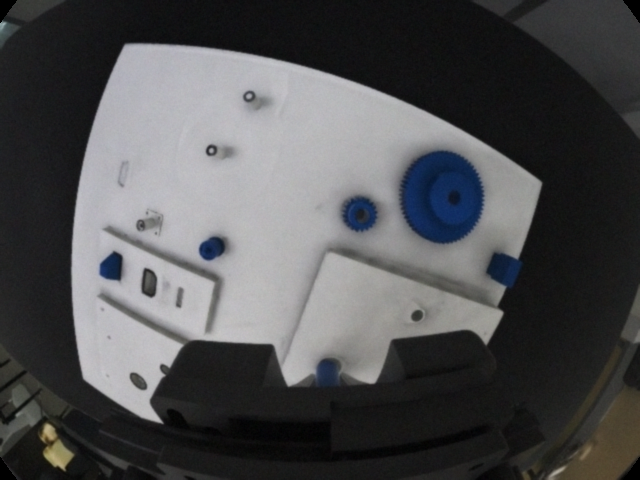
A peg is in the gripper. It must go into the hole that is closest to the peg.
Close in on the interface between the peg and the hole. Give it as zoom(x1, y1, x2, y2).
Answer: zoom(270, 320, 370, 420)
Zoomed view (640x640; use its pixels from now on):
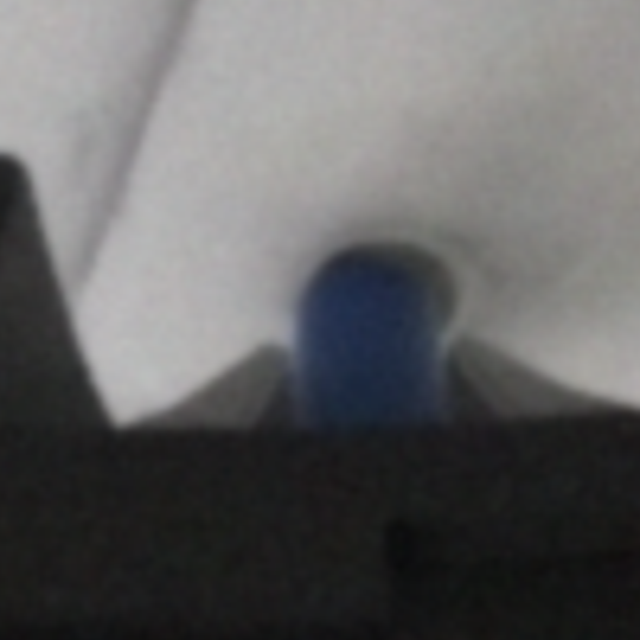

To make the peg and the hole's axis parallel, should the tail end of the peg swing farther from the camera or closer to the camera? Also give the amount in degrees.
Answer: farther, 14 deg

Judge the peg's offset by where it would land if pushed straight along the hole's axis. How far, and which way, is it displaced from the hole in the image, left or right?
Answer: 2 mm left

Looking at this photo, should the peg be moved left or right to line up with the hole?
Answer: It should be moved right.

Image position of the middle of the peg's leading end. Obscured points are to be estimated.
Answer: (367, 319)

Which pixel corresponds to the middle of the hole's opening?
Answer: (381, 301)

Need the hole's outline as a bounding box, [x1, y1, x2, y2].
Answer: [305, 242, 456, 358]

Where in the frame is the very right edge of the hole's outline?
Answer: (457, 298)

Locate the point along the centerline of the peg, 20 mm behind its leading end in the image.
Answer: (369, 398)

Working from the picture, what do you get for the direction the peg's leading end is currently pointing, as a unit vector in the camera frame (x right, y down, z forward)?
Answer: [0.01, 0.06, 1.00]

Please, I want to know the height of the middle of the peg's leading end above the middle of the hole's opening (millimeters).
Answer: 4 mm

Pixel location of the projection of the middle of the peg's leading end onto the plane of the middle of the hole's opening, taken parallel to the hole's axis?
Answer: (366, 298)
